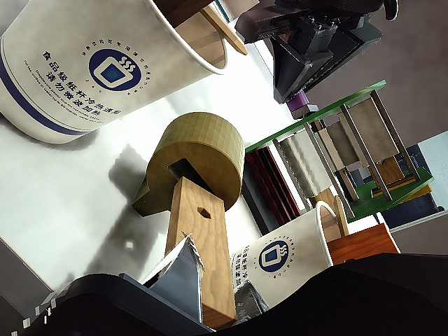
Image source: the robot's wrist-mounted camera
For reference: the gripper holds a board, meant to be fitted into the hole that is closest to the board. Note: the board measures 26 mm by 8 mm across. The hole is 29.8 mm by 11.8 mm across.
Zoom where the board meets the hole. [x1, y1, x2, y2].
[120, 100, 340, 320]
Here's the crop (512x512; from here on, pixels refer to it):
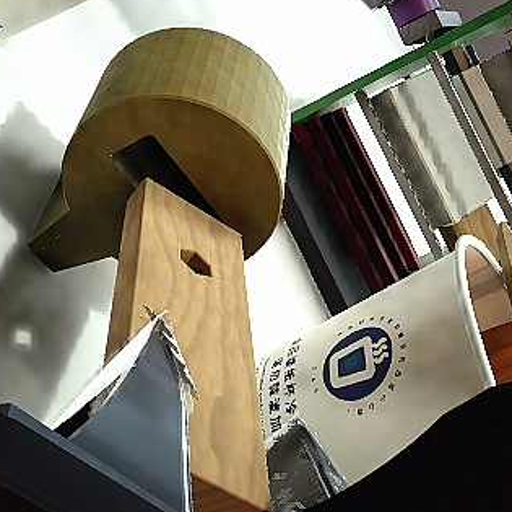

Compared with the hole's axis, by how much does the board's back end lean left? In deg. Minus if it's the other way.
-6.1

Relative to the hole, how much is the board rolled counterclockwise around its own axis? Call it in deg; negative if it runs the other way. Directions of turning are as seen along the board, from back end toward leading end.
20.3

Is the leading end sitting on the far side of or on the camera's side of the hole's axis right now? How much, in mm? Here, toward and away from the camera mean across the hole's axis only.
Far side, 4.4 mm

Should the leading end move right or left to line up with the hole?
Left

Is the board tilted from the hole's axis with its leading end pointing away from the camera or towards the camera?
Away

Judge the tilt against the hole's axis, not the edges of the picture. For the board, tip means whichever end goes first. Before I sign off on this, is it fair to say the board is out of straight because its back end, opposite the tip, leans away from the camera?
No

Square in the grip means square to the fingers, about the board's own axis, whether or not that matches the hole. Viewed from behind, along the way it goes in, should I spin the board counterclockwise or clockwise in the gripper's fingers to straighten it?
clockwise

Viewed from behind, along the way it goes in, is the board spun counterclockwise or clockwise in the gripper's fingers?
counterclockwise
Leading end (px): (184, 218)
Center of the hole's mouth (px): (170, 194)
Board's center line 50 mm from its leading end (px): (183, 358)
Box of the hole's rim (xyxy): [108, 133, 230, 250]
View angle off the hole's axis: 37.5°
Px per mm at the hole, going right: 4.5
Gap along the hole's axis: 1.5 mm
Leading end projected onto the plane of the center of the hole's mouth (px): (185, 214)
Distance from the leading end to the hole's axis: 6.3 mm
